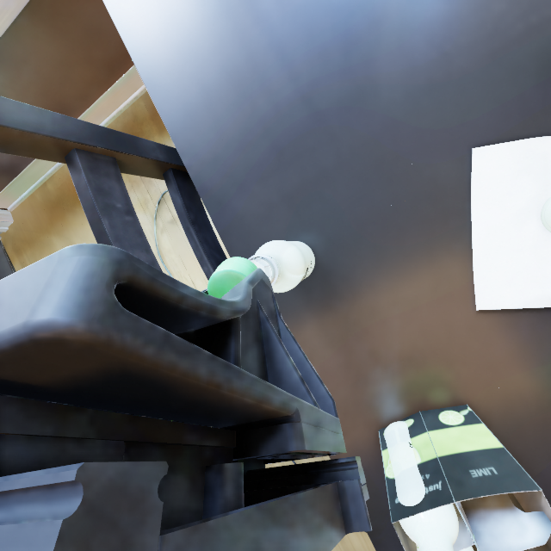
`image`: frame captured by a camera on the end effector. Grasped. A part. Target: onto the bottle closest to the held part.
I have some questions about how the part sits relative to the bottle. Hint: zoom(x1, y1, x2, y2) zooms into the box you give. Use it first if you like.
zoom(180, 220, 280, 320)
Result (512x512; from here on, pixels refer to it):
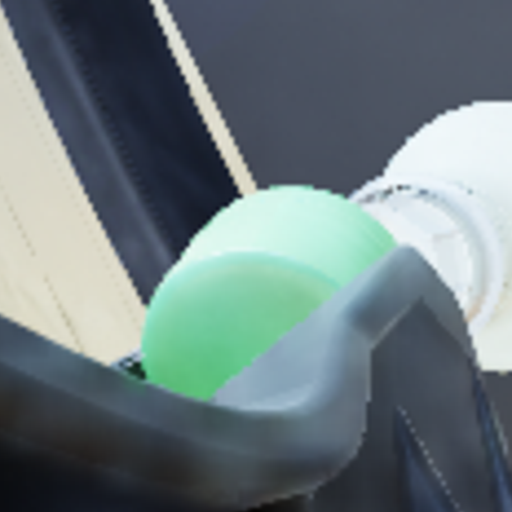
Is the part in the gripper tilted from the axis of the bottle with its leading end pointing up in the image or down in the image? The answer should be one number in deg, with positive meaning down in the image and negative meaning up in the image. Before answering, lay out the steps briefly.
Leading end at [304, 297]
10 mm back along its center line: [278, 337]
If it were straight, that would be at [264, 310]
The difference has a component of 30.5 px down in the image
At about 9.81 px/mm, that's 30.5 / 9.81 = 3.1 mm
Its tail end leans asin(3.1 / 10) = 18° that way, so its leading end points up in the image
Answer: -18
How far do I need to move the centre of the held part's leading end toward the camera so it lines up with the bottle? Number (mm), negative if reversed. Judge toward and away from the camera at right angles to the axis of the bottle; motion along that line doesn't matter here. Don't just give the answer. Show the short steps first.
Leading end at [304, 297], bottle at [368, 280]
Gap along the axis ≈ 25.2 mm
Pushed straight on, it lands at [382, 272]
Its miss has a component of 16.3 px toward the camera
Scale that way ≈ 7.33 px/mm
Offset = 16.3 / 7.33 = 2.2 mm
Answer: -2.2
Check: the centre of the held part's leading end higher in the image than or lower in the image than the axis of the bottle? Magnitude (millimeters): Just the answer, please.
higher, 0.4 mm
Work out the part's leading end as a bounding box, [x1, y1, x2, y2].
[190, 187, 419, 400]
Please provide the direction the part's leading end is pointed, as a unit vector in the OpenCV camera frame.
[0.13, -0.40, 0.91]
